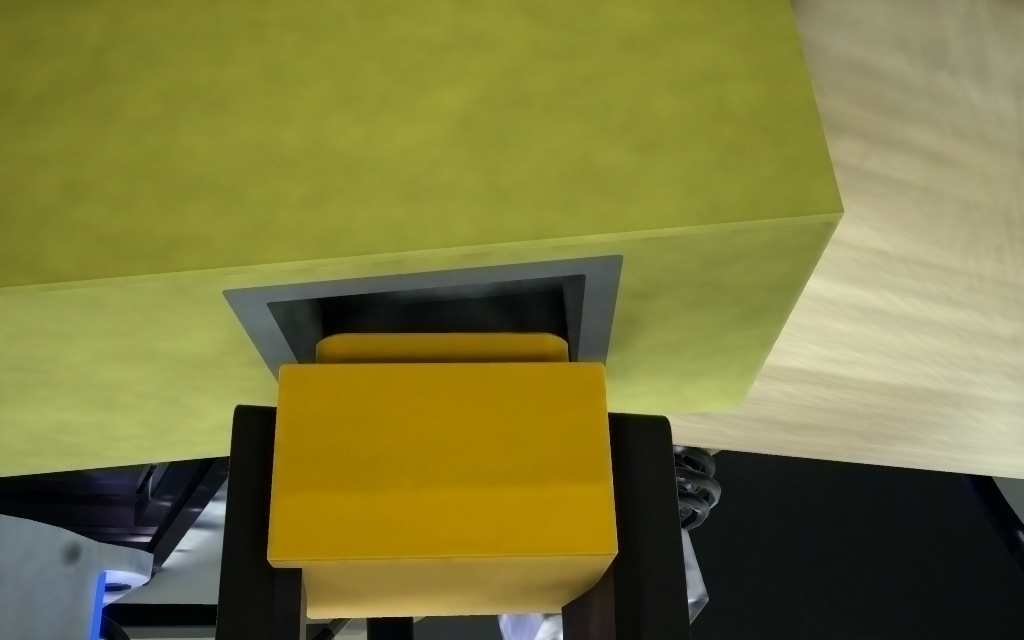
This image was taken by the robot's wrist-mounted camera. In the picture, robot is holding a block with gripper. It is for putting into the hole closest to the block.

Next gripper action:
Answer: Swing the block's back end 3 deg right, pivoting on its leading end. Twist it 5 deg counterclockwise, as seen from its back end. Then slide it straight in.

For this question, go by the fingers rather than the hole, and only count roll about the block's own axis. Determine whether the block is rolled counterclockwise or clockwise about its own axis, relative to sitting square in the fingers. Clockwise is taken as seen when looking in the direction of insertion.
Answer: counterclockwise

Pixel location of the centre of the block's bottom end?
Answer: [443, 379]

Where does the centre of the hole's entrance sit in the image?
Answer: [439, 350]

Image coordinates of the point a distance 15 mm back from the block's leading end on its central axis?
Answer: [443, 508]

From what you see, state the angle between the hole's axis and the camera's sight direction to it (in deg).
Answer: 67

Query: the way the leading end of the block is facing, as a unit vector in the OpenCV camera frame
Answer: [-0.03, -0.91, 0.42]

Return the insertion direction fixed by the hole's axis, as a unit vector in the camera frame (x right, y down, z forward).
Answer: [-0.09, -0.91, 0.41]

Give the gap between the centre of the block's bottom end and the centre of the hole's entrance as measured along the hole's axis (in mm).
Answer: 3.6

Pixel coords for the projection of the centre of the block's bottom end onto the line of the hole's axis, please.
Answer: [441, 379]

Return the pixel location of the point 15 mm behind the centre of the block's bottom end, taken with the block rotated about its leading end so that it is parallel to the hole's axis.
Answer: [451, 507]

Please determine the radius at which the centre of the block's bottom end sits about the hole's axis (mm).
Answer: 0.2
